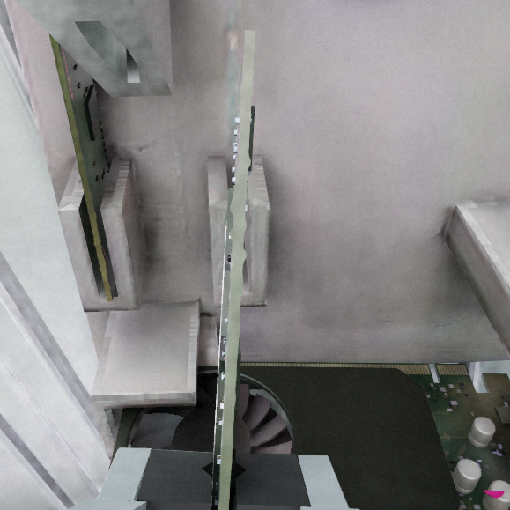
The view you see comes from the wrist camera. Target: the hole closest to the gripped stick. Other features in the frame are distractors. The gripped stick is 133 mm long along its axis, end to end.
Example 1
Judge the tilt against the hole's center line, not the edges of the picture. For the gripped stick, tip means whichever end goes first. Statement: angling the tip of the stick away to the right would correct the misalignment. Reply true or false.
false
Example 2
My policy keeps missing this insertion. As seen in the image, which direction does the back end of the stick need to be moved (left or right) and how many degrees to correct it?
Right, 5 degrees
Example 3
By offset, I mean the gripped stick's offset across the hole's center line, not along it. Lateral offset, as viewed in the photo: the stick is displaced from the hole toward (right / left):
Right
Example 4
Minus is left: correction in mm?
-19.0 mm
